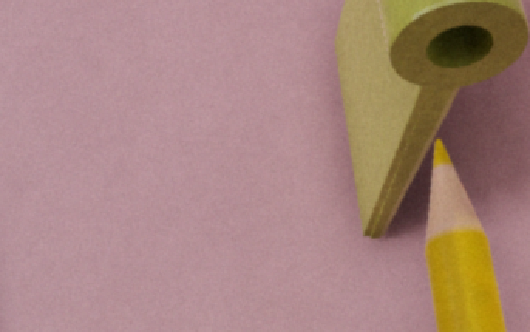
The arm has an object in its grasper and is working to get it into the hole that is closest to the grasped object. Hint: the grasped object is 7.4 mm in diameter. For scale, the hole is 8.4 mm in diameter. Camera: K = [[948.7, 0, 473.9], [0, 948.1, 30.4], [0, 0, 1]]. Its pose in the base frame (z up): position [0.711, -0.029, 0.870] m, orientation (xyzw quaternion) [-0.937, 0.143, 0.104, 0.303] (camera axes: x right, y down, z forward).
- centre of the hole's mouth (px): (460, 47)
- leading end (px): (438, 140)
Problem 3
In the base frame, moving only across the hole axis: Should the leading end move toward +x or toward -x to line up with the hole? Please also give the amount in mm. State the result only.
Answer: 6.2 mm +x
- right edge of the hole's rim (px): (494, 39)
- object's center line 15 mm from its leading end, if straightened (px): (462, 253)
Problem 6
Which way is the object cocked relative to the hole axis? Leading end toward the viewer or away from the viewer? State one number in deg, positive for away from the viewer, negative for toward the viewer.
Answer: -4.0
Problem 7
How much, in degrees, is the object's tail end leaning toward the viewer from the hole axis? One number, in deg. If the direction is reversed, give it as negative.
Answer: -4.0
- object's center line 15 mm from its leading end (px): (458, 258)
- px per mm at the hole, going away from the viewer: 4.8
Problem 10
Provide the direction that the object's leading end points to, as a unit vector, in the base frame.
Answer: [0.05, 1.00, 0.06]
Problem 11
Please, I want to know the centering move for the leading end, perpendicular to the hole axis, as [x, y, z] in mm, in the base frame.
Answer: [6.2, 0.0, 4.9]
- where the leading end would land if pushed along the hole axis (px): (425, 83)
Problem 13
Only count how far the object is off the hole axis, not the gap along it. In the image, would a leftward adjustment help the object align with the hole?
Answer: No
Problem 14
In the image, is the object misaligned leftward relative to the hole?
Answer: Yes
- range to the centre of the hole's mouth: 11.6 cm
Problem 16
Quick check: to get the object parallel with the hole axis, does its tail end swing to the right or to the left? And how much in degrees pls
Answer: 2.0° right
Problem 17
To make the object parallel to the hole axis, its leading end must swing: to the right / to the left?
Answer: left
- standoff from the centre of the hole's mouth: 8.6 mm
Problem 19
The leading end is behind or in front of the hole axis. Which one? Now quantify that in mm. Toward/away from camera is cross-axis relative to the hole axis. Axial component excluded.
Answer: 5.9 mm behind
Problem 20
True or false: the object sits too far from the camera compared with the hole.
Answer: True
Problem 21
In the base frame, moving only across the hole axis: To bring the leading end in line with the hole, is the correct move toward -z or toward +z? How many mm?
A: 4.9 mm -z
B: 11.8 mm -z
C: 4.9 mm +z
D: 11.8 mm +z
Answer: C
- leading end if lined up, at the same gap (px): (474, 105)
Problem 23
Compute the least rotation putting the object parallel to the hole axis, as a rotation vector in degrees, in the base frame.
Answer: [-4, 0, 3]
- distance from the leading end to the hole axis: 7.9 mm
